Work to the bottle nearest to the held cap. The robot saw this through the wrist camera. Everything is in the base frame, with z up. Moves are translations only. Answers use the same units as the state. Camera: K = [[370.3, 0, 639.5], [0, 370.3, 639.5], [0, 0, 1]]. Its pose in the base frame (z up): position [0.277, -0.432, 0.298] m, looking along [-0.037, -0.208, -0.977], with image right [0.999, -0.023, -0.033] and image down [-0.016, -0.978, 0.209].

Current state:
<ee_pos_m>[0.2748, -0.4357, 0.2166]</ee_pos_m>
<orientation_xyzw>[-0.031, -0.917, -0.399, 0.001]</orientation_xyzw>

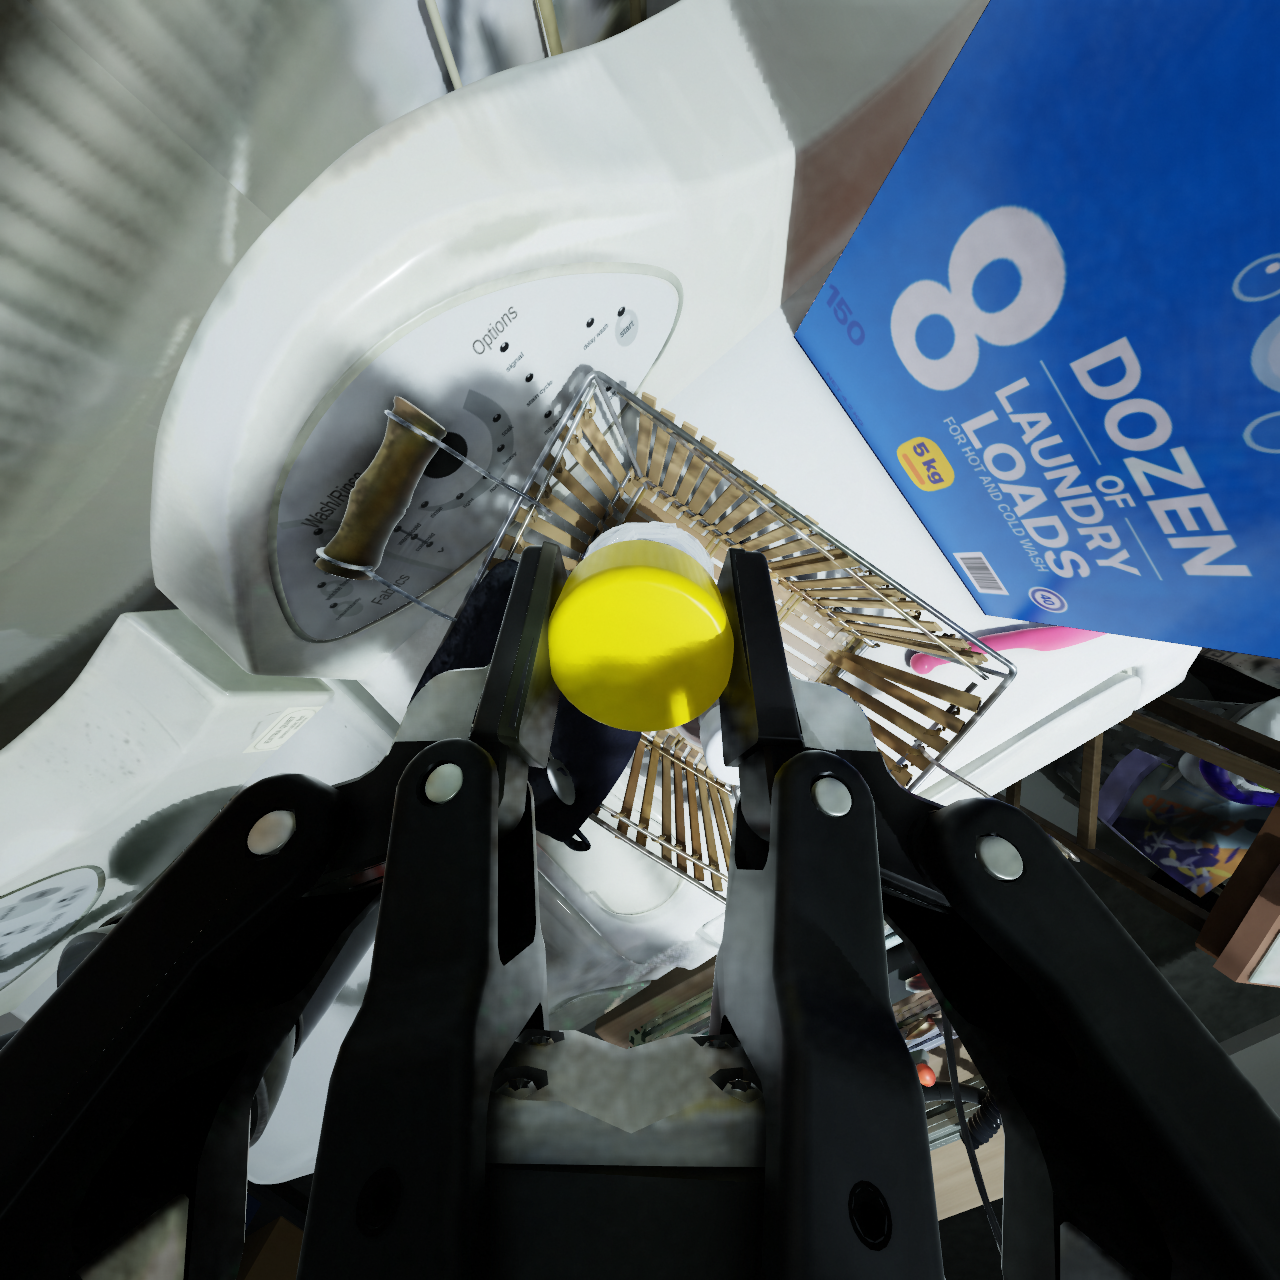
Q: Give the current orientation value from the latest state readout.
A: [-0.031, -0.917, -0.399, 0.001]

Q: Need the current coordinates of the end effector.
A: [0.2748, -0.4357, 0.2166]

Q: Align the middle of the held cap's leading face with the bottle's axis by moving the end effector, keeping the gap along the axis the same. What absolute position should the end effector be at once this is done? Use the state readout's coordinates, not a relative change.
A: [0.2786, -0.4295, 0.2166]
